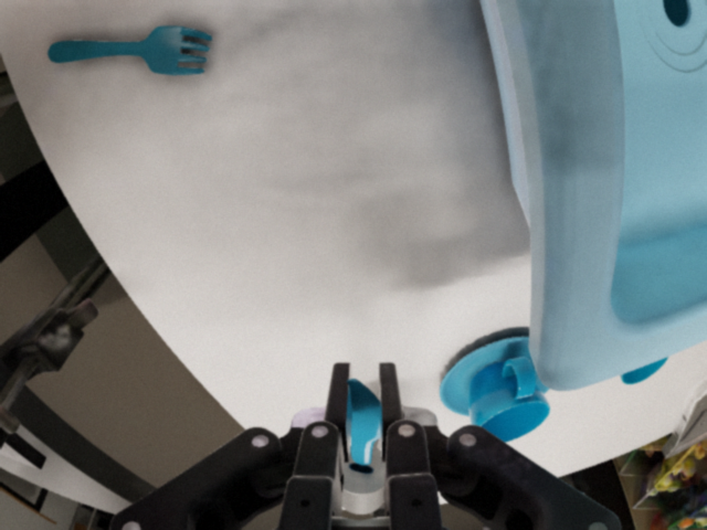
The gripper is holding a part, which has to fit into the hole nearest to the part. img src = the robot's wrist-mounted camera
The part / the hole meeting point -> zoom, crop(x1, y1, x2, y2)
crop(290, 380, 410, 500)
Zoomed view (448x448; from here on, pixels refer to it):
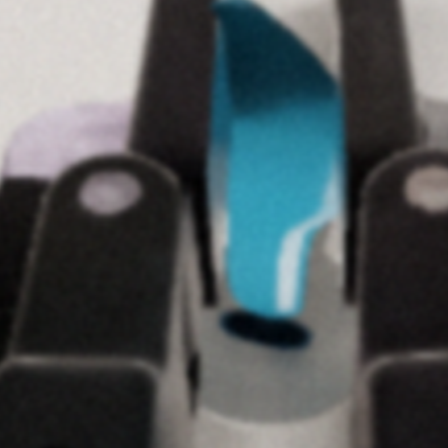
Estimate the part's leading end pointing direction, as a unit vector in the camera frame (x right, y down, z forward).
[0.01, 0.75, 0.67]
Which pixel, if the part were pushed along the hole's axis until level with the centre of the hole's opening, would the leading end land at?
(266, 319)
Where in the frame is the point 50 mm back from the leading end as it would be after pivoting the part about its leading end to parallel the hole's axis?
(266, 164)
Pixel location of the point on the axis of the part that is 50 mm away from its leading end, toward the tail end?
(271, 206)
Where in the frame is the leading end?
(266, 311)
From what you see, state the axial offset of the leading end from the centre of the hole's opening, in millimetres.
4 mm
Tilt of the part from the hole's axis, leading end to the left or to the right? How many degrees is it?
left, 1 degree
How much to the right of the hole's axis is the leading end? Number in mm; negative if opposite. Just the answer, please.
0
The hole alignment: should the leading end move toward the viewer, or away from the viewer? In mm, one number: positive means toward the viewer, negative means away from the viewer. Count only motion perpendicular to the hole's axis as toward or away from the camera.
2
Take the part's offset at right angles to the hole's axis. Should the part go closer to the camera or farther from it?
Closer
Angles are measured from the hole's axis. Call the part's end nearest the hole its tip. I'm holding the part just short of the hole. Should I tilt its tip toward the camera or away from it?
Toward the camera.
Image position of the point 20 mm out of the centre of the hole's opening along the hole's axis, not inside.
(264, 280)
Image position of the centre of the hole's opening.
(265, 329)
